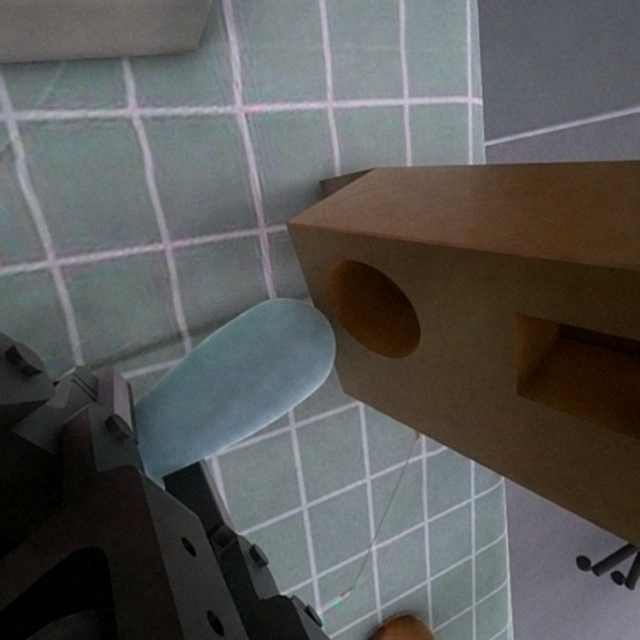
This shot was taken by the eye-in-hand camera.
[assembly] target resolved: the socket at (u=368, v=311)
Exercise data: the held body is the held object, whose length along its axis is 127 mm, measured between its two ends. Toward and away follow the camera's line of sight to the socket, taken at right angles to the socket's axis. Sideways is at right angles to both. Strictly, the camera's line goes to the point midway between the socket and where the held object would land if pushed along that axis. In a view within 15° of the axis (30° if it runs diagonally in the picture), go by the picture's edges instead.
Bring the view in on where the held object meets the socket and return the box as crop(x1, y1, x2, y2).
crop(100, 180, 490, 570)
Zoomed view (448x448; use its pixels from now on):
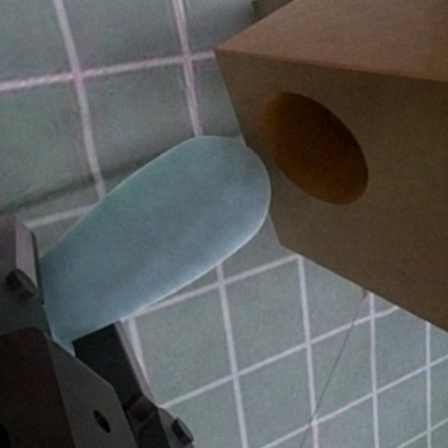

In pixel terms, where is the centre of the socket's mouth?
(308, 151)

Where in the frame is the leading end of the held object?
(257, 161)

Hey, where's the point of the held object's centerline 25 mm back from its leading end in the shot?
(182, 214)

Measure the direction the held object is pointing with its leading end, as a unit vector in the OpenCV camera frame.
[0.76, -0.53, 0.37]

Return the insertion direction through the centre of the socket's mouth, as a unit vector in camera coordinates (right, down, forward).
[0.69, -0.55, 0.47]

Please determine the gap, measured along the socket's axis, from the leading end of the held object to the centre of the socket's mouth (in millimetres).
2

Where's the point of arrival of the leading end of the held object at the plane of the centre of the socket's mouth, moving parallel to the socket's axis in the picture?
(260, 158)

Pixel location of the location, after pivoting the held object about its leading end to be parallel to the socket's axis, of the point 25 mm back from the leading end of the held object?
(187, 217)

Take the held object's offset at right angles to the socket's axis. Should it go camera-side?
Yes.

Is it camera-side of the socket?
No.

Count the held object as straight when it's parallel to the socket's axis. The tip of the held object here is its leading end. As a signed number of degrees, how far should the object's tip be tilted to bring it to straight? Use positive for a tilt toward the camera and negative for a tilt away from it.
-6°

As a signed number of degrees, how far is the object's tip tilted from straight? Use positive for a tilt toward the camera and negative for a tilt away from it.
+6°

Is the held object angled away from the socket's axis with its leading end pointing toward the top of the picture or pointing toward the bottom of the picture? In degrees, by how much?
4° down

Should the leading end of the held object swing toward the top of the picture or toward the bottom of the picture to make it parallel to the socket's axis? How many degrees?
4° up
